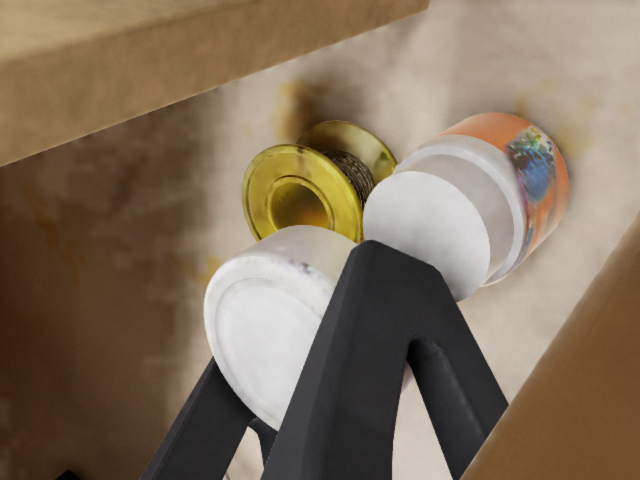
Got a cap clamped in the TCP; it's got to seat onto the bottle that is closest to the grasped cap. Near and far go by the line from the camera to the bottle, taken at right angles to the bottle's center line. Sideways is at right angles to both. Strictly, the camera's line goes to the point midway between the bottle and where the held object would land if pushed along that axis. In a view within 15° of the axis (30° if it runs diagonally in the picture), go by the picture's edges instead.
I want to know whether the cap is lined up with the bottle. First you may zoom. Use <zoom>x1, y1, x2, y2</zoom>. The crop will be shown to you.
<zoom>210, 140, 550, 480</zoom>
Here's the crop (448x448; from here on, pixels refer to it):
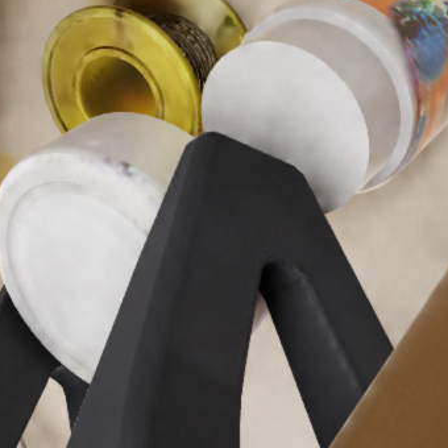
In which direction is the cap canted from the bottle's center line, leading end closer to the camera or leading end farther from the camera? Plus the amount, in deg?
Closer, 1°
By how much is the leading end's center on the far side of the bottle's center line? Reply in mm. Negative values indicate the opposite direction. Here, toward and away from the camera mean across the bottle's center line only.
8
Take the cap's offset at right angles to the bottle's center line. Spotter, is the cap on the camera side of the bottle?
No
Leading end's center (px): (157, 234)
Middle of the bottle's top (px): (281, 131)
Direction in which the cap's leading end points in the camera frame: [0.55, -0.39, 0.73]
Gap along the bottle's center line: 21 mm
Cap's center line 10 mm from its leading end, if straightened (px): (109, 276)
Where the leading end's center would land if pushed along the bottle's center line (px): (241, 163)
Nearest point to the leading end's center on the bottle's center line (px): (199, 202)
